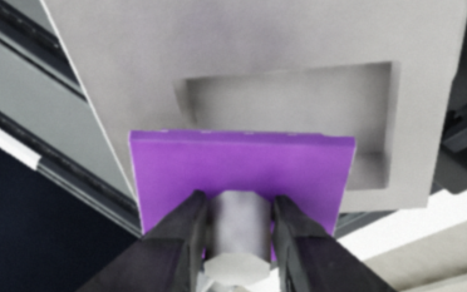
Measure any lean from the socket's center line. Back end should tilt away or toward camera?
away
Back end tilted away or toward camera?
toward
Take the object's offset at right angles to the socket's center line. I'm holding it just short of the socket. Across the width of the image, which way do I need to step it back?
To the right.
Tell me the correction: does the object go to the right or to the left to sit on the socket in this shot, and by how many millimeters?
To the right, 14.0 millimeters
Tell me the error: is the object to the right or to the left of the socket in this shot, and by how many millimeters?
To the left, 14.0 millimeters
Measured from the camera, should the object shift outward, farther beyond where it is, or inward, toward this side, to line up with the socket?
Outward
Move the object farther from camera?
Yes
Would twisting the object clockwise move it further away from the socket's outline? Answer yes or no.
Yes
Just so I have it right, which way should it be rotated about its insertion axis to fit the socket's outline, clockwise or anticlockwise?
Anticlockwise
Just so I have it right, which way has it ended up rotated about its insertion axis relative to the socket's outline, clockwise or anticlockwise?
Clockwise
